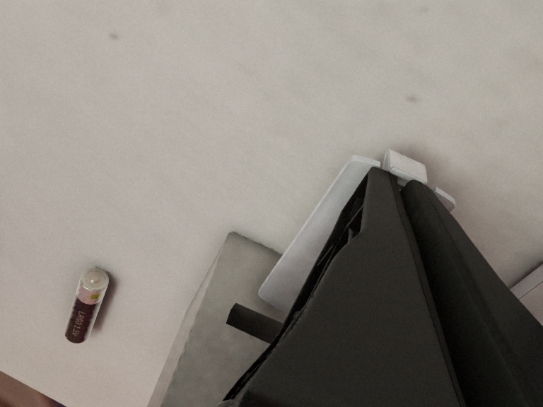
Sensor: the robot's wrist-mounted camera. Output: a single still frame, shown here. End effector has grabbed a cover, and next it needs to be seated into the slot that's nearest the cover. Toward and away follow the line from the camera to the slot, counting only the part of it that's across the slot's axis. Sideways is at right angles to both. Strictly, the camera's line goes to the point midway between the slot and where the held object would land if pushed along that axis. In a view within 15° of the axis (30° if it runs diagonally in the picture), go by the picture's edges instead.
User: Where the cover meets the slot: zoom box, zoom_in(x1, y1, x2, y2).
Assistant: zoom_in(160, 77, 490, 407)
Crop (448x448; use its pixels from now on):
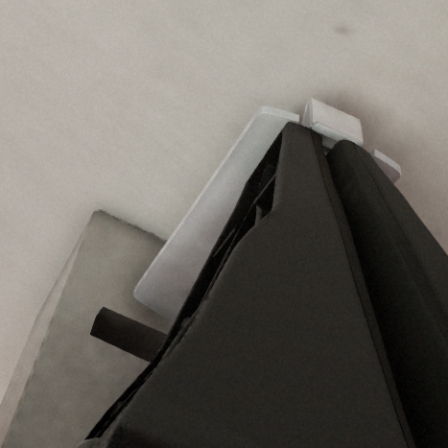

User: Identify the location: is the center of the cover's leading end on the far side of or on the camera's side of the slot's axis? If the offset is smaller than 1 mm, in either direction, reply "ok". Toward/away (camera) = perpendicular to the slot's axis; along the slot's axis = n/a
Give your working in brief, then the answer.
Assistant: Leading end at (181, 319), slot at (158, 348)
Gap along the axis ≈ 2.1 mm
Pushed straight in, it lands at (177, 324)
Its miss has a component of 30.6 px away from the camera
Scale that way ≈ 3.73 px/mm
Offset = 30.6 / 3.73 = 8.2 mm
Final answer: far side

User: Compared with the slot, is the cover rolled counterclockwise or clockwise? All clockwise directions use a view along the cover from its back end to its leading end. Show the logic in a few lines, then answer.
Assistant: Across its leading end, its midline runs from (142, 304) to (219, 334)
Matched to the slot, that would run from (143, 303) to (219, 336)
So it's rolled about 2° counterclockwise
Final answer: counterclockwise

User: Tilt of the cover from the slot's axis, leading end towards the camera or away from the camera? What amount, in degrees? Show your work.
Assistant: If it were straight, the cover would be seen about 40° from end-on
It's seen about 37° from end-on
Its back end leans 40 - 37 = 3° towards the camera, so its leading end points away from the camera
Final answer: 3 deg away
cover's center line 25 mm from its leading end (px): (232, 259)
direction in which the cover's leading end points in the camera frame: [-0.36, 0.61, 0.71]
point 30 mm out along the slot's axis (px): (222, 270)
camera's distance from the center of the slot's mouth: 15.5 cm
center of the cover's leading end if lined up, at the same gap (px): (162, 343)
